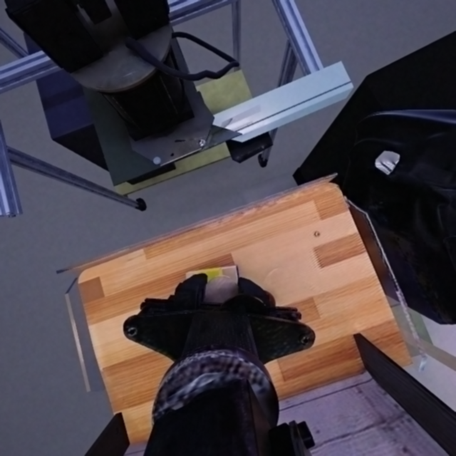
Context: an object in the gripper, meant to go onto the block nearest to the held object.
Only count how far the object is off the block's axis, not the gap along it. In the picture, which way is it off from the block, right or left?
right

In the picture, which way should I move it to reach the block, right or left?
left

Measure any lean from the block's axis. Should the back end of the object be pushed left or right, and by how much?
Left, 6°

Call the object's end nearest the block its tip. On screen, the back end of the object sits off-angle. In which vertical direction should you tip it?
Down
